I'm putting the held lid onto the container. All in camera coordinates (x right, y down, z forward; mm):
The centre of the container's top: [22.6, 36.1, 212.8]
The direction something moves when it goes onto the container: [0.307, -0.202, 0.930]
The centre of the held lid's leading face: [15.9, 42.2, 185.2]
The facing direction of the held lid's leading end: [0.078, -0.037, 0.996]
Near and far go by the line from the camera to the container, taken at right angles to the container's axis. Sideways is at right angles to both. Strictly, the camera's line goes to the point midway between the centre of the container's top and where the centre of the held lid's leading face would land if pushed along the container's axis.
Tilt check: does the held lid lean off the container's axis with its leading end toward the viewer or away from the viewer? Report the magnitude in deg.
Away, 15.0°
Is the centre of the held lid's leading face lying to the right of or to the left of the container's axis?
Right
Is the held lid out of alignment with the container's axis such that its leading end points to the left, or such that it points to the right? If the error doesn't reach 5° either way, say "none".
Left
